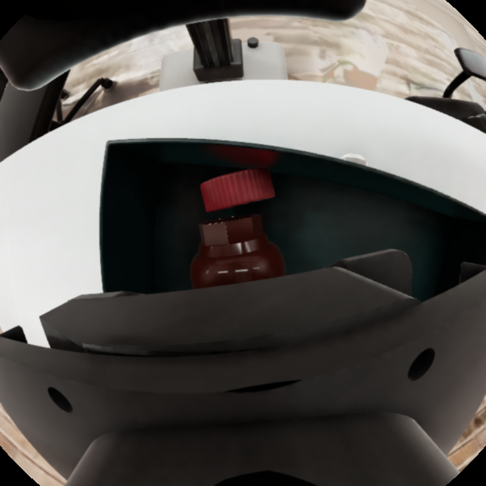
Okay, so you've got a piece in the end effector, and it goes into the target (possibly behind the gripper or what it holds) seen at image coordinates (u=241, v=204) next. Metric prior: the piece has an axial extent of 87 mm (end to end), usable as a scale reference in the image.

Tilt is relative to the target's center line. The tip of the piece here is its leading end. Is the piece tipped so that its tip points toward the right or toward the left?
Its tip points toward the right.
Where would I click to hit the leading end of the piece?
(229, 218)
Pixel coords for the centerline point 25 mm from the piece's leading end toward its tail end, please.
(237, 271)
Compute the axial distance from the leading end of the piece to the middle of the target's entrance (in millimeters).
5.0 mm
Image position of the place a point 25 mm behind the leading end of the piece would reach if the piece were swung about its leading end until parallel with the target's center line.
(242, 270)
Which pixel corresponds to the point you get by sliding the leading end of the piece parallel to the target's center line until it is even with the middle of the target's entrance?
(226, 208)
